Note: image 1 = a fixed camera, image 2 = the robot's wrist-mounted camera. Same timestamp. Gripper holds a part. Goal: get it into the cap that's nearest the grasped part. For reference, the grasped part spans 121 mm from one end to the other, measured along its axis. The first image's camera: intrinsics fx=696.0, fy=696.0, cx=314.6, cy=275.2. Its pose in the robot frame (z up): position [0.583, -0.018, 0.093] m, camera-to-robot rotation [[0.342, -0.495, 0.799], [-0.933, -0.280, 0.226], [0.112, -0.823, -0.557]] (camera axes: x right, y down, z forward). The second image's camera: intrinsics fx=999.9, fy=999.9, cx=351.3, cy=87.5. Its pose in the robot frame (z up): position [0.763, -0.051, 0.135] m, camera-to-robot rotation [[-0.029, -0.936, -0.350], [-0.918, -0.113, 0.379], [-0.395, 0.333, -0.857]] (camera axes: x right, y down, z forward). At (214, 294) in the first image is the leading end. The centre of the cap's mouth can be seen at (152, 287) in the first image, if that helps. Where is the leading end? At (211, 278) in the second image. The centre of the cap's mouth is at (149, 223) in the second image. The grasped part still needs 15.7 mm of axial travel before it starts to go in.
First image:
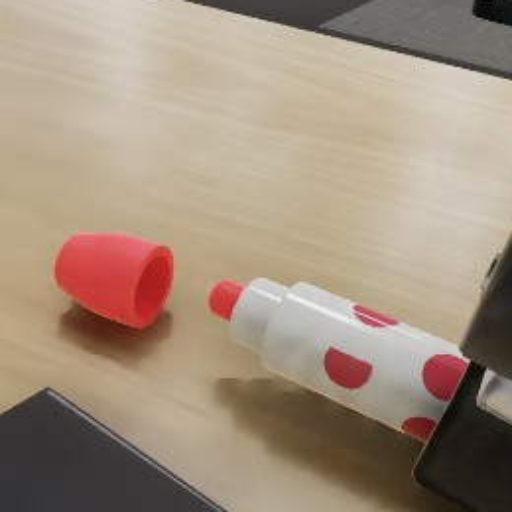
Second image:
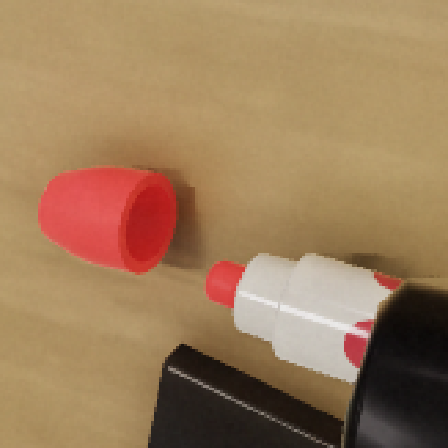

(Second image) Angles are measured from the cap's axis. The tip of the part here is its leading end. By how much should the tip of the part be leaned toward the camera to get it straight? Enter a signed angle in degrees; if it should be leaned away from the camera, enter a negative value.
-5.1°
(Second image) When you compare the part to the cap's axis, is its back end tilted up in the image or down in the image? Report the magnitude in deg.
5.1° down
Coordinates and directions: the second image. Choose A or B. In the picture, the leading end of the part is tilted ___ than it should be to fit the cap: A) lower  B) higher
B
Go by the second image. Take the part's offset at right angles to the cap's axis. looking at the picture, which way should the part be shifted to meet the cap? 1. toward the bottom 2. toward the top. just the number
2
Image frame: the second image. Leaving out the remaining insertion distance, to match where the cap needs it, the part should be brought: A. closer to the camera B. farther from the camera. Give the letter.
B
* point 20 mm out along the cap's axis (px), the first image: (242, 316)
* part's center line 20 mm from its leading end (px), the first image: (308, 335)
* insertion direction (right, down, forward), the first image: [-0.93, -0.28, 0.22]
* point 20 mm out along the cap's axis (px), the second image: (251, 243)
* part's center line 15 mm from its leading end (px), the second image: (295, 304)
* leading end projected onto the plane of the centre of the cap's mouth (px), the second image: (130, 261)
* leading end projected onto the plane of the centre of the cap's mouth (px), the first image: (141, 270)
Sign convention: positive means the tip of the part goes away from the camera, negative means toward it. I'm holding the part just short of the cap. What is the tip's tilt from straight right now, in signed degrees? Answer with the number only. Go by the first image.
4.6
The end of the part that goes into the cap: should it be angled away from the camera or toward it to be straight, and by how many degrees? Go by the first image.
Toward the camera, 4.6°
